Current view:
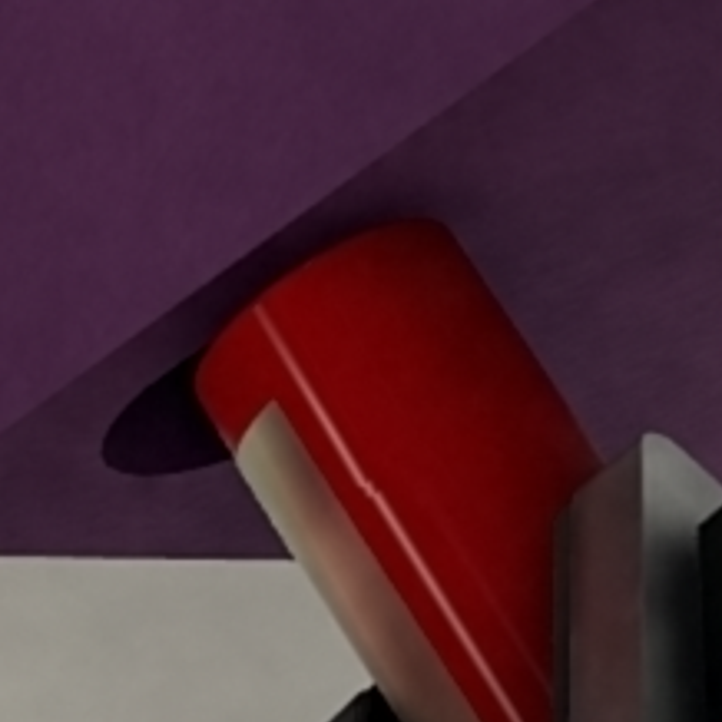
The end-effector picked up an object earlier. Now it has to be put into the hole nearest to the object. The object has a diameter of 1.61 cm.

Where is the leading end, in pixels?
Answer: (322, 308)
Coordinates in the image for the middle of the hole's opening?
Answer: (272, 381)
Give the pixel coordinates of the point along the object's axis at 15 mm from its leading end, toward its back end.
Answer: (469, 535)
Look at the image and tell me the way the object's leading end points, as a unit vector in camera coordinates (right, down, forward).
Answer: [-0.56, -0.73, 0.38]
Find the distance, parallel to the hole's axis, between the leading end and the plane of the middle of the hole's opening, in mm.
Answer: 1.3 mm
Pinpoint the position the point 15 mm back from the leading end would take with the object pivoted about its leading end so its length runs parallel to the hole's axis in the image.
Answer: (438, 552)
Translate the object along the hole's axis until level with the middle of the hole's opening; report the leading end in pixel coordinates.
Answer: (312, 287)
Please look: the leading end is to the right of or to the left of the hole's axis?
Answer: right
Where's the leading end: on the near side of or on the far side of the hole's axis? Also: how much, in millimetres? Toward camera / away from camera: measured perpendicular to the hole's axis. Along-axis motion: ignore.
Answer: 11.0 mm to the near side
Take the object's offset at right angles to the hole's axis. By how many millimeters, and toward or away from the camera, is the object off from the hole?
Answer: 11.0 mm toward the camera.
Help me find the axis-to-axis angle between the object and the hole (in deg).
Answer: 7
